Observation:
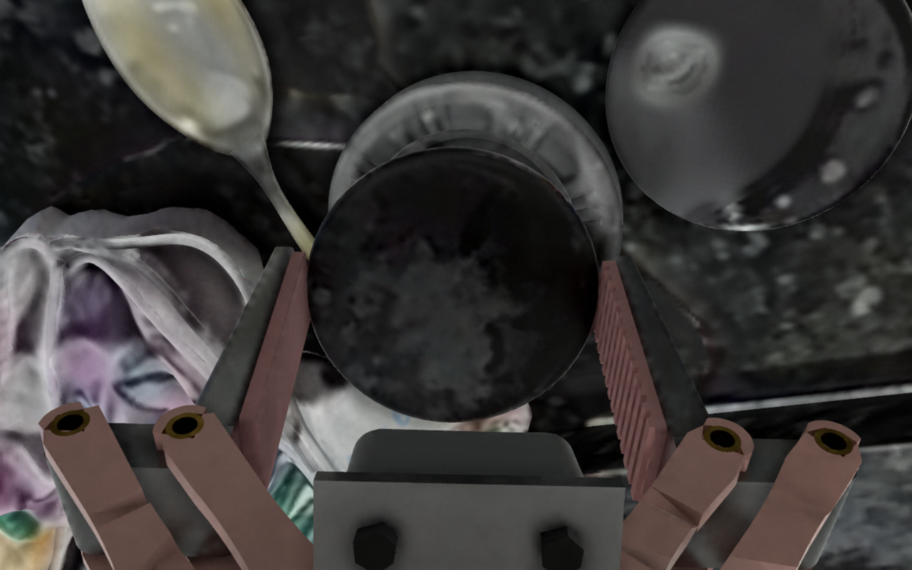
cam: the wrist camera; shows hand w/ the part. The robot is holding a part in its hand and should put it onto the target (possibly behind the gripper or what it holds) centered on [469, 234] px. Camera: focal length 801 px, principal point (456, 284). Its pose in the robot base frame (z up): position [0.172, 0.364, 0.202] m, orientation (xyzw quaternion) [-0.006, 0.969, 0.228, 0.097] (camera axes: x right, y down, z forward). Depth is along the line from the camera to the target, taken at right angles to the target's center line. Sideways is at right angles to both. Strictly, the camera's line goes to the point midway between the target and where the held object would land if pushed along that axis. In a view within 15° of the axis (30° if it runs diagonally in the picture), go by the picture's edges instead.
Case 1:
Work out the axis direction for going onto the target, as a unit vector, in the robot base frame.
[0.00, 0.00, -1.00]

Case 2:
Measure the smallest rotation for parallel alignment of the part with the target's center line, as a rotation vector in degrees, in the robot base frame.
[-5, 11, 0]

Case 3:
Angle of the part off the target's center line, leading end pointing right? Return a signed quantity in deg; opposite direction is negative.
-8

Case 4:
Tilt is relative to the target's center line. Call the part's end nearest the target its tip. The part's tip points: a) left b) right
a

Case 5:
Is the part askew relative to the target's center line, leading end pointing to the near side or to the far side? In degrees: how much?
far side, 10 deg

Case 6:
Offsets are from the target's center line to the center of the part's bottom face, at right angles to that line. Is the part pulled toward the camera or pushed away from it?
pushed

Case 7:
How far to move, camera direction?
6.9 mm toward the camera.

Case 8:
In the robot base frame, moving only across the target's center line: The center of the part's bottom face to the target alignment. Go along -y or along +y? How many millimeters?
-y, 7.1 mm
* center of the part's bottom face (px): (452, 289)
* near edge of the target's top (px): (523, 110)
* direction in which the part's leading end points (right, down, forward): [-0.01, -0.36, 0.93]
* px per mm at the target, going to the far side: 3.5
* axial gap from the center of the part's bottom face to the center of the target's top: 18.1 mm
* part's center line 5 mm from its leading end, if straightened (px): (448, 299)
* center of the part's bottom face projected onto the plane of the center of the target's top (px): (466, 259)
